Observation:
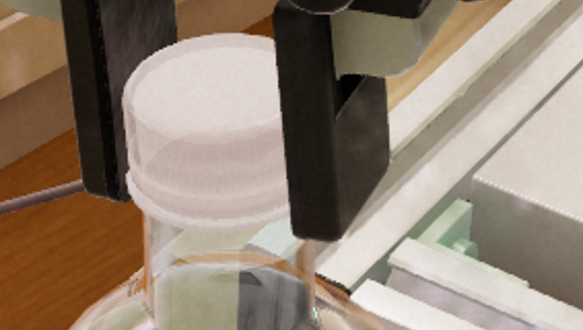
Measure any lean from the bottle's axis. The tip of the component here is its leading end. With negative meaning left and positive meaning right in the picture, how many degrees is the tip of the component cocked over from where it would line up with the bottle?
6°
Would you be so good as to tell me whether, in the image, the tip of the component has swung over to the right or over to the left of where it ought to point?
It has swung 6° over to the right.
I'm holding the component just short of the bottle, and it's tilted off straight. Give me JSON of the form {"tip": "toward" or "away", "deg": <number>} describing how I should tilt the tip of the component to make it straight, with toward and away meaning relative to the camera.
{"tip": "away", "deg": 3}
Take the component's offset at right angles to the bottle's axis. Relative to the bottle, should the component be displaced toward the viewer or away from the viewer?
Away from the viewer
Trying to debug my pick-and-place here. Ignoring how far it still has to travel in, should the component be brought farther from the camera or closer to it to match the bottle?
Farther
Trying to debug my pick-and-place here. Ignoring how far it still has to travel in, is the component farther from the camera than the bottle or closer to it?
Closer
